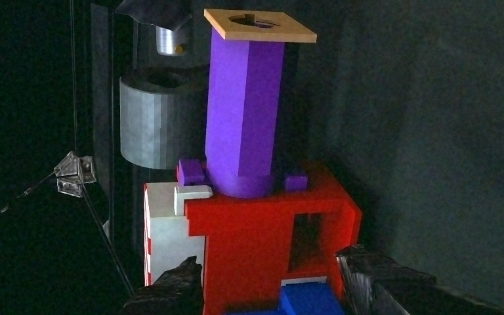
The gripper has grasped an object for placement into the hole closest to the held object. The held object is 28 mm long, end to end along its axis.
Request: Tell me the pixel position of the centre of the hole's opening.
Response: [167, 79]
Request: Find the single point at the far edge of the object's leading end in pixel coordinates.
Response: [175, 49]
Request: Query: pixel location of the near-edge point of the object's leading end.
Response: [175, 56]
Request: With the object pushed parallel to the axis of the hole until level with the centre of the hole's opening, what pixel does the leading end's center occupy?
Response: [175, 69]
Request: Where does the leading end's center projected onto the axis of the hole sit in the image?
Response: [167, 61]
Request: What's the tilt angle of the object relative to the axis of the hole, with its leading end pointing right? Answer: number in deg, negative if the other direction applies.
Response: 3
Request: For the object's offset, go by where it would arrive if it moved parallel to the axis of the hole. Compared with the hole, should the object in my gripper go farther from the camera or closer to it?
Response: It should go closer to the camera.
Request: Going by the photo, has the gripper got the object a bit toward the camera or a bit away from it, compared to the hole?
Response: A bit away from the camera, 17.9 mm.
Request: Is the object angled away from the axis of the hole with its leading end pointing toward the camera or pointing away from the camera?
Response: Toward
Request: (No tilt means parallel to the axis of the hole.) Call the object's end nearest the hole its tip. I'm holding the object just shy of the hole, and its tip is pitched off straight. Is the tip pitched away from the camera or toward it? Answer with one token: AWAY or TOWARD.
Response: TOWARD
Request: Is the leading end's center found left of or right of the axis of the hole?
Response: Right
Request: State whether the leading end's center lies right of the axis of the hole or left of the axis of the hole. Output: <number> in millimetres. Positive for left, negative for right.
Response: -3.9
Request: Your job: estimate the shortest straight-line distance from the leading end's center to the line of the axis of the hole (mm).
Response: 18.4
